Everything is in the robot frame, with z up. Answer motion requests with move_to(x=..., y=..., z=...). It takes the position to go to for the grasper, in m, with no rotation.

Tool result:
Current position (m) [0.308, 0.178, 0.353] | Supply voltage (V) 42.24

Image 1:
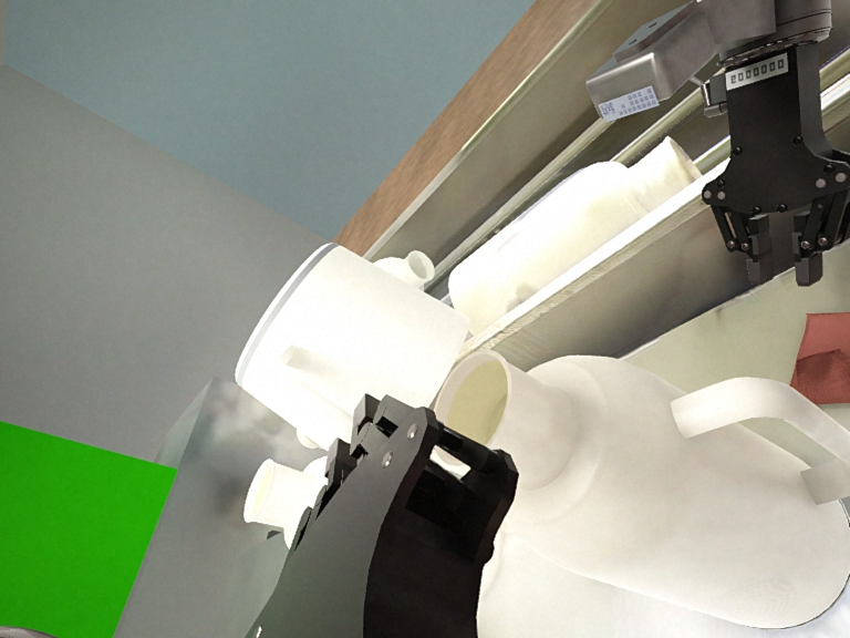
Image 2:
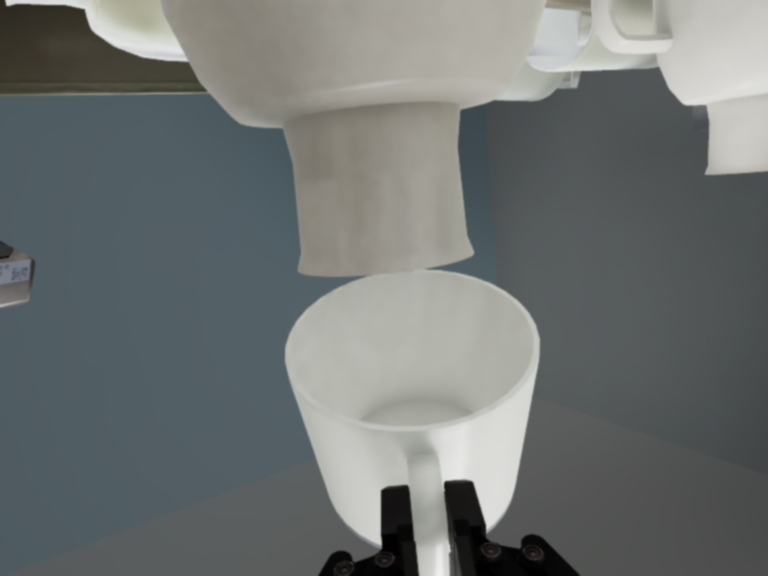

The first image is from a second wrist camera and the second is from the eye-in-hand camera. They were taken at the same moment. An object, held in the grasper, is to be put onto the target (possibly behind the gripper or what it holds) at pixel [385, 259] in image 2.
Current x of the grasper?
0.308 m

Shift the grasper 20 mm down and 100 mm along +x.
move_to(x=0.408, y=0.178, z=0.333)
